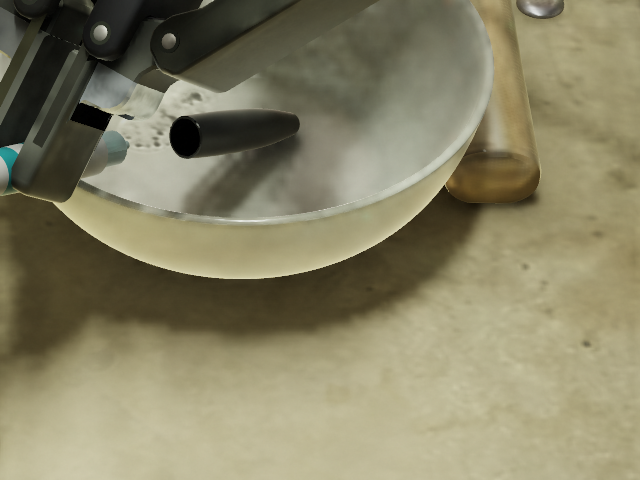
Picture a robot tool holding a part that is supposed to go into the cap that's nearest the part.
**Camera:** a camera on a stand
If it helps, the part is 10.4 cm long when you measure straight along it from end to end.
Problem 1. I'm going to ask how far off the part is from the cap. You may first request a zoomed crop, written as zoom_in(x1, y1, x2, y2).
zoom_in(40, 20, 250, 230)
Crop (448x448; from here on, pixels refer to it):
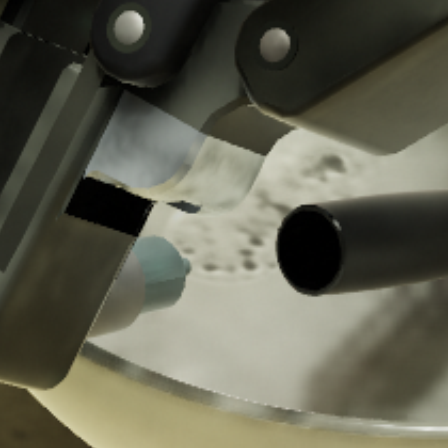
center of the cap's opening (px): (309, 250)
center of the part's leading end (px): (187, 265)
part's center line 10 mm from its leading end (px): (138, 276)
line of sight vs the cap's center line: 40°
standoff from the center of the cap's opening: 30.4 mm
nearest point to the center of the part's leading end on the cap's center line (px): (156, 270)
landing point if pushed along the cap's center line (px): (340, 246)

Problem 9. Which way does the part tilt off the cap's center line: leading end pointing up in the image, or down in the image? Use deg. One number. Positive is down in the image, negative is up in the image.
-3

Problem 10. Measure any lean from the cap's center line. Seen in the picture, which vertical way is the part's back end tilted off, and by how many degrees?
Down, 3°

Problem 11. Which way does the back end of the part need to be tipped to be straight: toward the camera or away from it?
The back end needs to be tipped away from the camera.

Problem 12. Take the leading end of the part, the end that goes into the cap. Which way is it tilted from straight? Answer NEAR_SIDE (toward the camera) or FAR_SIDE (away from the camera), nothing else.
FAR_SIDE

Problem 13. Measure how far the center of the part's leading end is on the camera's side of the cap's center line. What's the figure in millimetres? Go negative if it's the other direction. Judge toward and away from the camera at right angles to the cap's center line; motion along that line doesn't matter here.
5.3
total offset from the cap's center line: 5.3 mm
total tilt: 5°
